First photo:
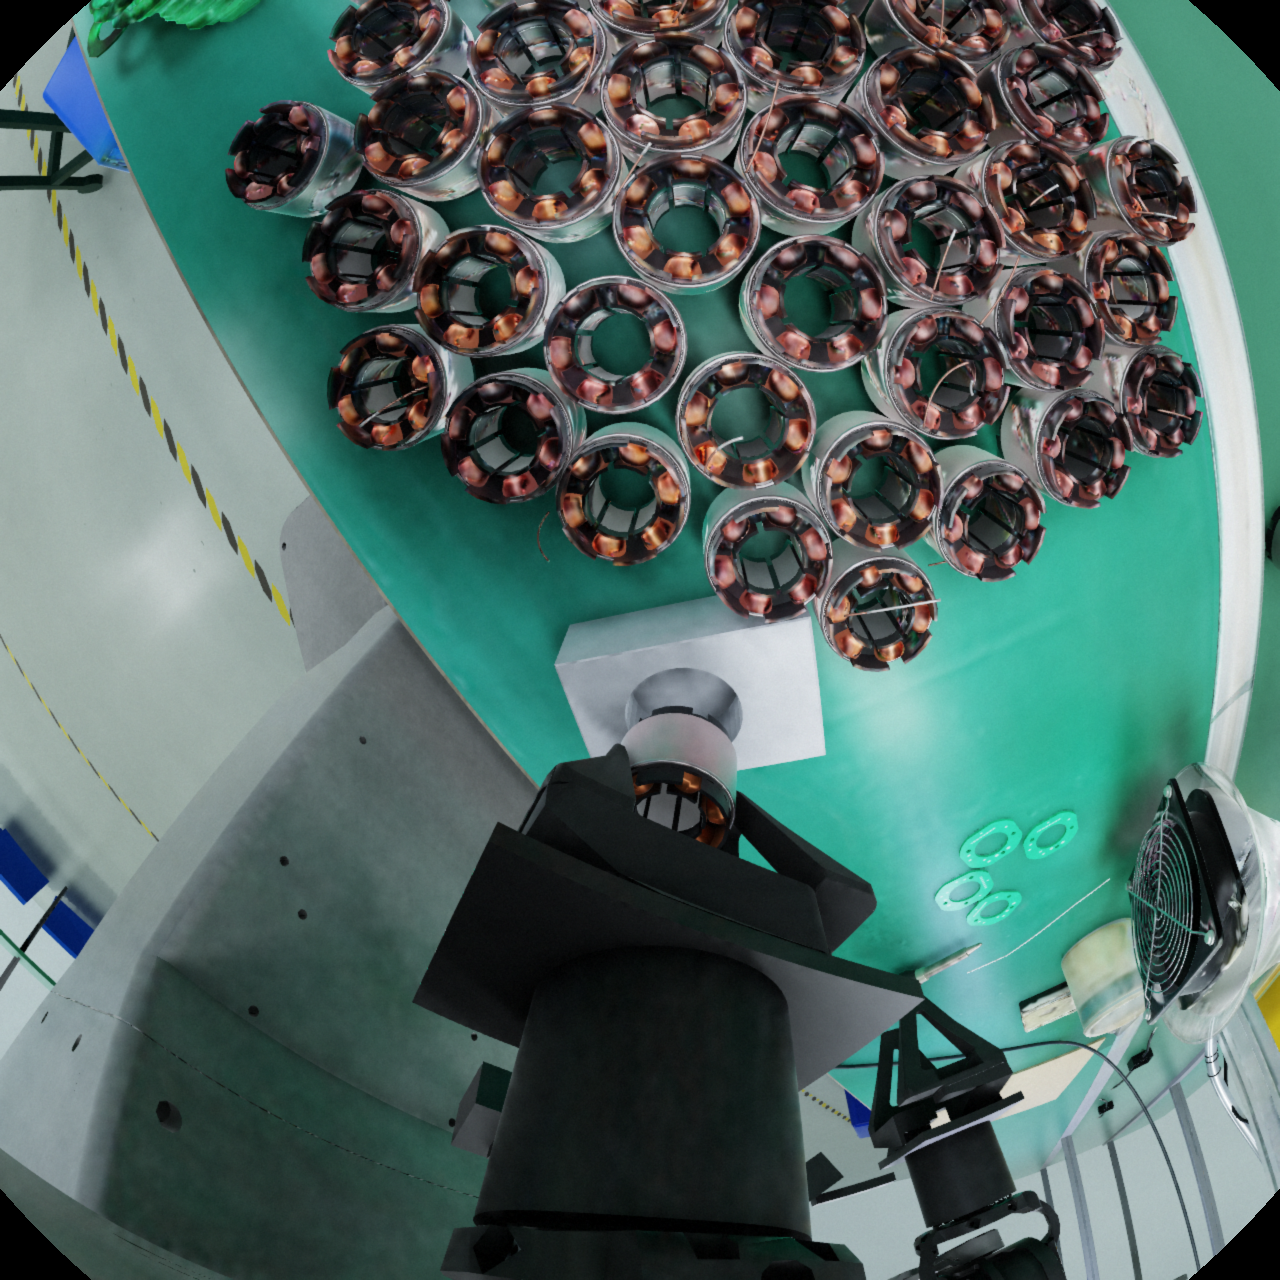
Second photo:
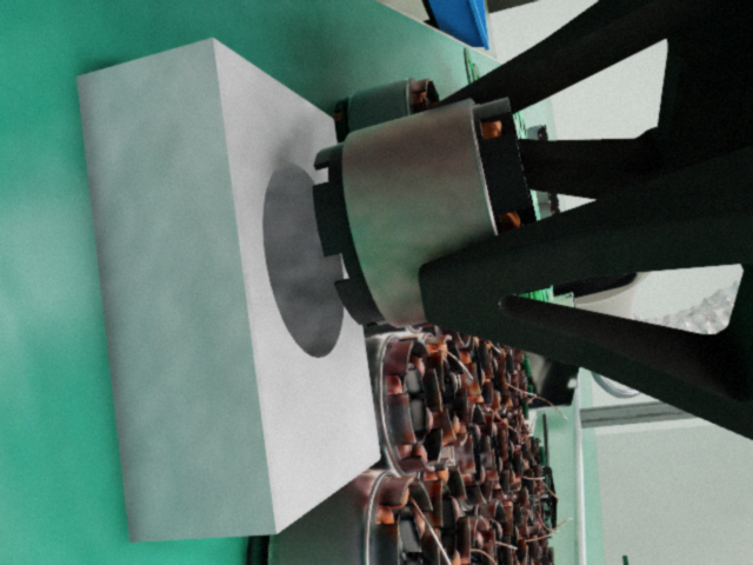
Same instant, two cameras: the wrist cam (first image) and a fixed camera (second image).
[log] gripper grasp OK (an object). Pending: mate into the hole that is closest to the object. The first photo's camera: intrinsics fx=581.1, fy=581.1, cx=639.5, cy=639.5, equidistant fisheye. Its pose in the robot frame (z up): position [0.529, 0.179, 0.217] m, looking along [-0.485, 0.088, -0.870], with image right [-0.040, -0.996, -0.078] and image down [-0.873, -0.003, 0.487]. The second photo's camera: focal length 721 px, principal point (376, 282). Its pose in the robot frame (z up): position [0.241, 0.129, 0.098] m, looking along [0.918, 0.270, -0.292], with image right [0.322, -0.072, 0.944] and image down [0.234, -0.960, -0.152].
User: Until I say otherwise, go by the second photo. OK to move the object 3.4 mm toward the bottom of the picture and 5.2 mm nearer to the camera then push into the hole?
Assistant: No. That move goes the wrong way. Tilt the object's back end 3.3° toward the bottom of the picture and 3.1° nearer to the camera, pivoting on its leading end. Shift the object 3.4 mm toward the bottom of the picture and 5.2 mm further from the camera. Then guide it straight in.
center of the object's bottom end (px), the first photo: (679, 749)
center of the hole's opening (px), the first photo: (683, 717)
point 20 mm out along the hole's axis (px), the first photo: (682, 750)
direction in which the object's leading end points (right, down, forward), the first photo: [0.15, -0.46, 0.88]
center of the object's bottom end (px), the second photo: (347, 237)
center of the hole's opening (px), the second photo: (308, 260)
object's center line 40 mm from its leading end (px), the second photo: (525, 194)
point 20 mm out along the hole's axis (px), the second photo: (388, 245)
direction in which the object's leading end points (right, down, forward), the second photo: [-0.95, 0.21, 0.24]
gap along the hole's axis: 12.4 mm
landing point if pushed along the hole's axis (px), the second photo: (297, 247)
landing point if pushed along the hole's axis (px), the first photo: (680, 729)
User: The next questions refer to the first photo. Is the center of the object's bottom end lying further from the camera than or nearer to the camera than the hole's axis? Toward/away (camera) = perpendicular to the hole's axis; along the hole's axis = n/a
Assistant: further
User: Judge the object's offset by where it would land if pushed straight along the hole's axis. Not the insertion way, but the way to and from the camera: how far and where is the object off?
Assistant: 6.1 mm too far from the camera
